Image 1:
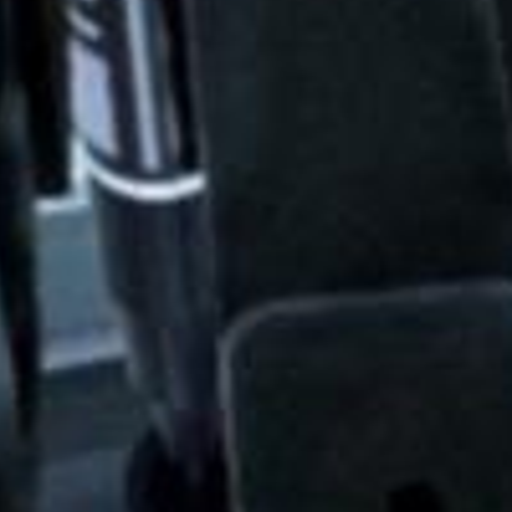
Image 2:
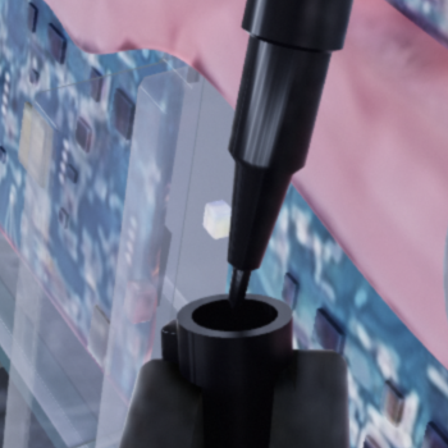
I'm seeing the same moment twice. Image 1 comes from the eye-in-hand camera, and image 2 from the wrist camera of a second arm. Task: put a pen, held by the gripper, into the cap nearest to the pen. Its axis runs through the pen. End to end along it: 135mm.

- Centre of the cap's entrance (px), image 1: [203, 486]
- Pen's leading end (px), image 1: [196, 483]
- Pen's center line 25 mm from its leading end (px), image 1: [174, 272]
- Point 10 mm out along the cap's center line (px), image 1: [199, 440]
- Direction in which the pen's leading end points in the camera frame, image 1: [0.06, 0.73, 0.68]
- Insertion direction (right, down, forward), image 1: [0.03, 0.55, 0.84]
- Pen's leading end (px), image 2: [233, 308]
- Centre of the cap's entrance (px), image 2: [234, 315]
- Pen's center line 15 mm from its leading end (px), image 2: [266, 156]
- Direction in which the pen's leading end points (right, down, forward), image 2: [-0.21, 0.96, 0.18]
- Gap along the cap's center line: 1 mm
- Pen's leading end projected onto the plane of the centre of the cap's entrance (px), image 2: [234, 313]
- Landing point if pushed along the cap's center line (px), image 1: [196, 485]
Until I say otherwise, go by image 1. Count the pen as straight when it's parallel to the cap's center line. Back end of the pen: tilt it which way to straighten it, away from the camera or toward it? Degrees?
Toward the camera, 14°
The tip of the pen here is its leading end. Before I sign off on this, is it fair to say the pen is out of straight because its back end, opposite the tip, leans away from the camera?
Yes
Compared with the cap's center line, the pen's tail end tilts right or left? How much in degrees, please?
1° left
